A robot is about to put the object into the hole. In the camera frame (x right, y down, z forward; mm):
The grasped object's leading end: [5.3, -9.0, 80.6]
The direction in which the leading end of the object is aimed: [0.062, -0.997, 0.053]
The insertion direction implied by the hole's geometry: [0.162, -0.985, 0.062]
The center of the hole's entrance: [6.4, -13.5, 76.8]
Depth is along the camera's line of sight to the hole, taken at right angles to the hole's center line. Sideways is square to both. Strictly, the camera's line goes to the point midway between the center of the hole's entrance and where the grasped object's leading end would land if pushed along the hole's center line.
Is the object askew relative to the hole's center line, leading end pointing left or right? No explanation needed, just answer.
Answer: left

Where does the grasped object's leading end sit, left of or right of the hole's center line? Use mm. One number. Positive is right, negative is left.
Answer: -1

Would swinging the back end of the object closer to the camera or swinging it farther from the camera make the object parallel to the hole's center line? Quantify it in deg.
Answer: closer, 1°

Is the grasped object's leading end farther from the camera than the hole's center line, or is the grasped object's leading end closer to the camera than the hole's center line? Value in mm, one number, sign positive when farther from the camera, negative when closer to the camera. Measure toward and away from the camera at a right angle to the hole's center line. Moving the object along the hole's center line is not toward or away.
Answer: 4
